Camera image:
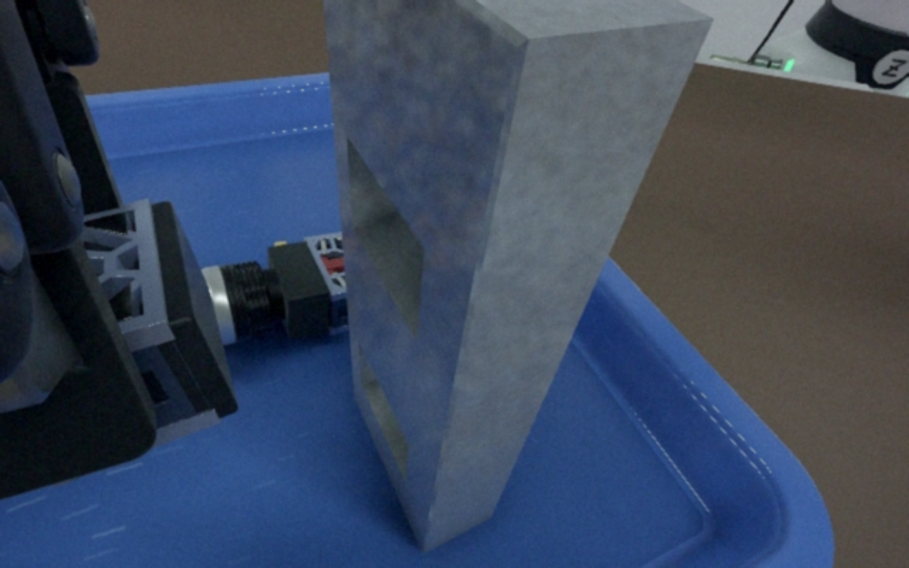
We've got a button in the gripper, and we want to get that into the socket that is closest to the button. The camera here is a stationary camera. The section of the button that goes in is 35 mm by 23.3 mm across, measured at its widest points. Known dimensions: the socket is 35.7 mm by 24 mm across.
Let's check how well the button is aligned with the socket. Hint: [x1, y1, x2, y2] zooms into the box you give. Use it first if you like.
[100, 30, 590, 520]
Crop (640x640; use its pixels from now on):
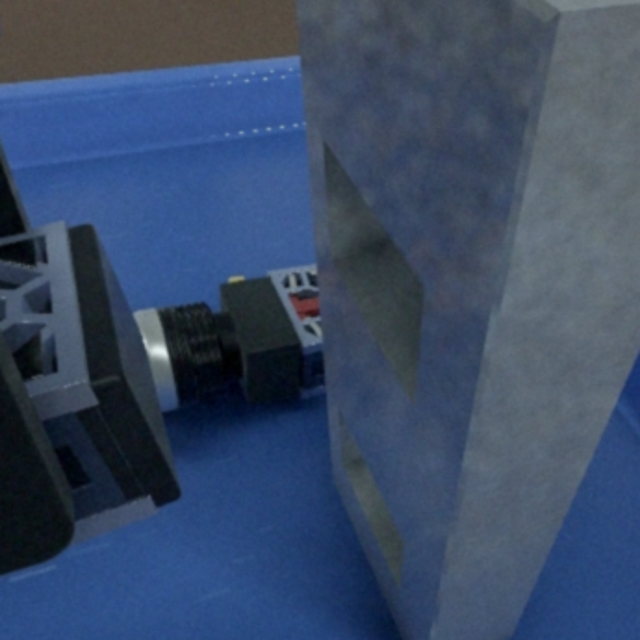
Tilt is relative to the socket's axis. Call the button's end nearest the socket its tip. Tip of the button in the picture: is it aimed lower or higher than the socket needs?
higher
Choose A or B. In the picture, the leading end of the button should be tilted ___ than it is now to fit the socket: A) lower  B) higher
A
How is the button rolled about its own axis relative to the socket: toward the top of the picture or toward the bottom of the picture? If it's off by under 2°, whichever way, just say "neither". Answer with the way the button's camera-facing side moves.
Up
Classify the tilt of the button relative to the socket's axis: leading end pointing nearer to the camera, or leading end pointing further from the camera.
Nearer
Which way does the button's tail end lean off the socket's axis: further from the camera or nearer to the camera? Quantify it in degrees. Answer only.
Further, 2°
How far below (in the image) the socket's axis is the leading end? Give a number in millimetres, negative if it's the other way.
2.7
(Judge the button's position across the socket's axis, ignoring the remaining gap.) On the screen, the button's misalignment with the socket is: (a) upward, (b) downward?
(b) downward
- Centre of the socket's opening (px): (368, 270)
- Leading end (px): (135, 352)
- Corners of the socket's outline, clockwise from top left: (322, 138), (424, 288), (414, 408), (330, 259)
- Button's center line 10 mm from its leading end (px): (51, 378)
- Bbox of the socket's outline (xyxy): [322, 138, 424, 408]
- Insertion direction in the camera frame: [0.88, -0.28, 0.39]
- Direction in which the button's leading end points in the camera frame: [0.88, -0.32, 0.35]
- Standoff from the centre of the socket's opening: 33.1 mm
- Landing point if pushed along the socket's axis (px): (371, 288)
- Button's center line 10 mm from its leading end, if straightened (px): (50, 375)
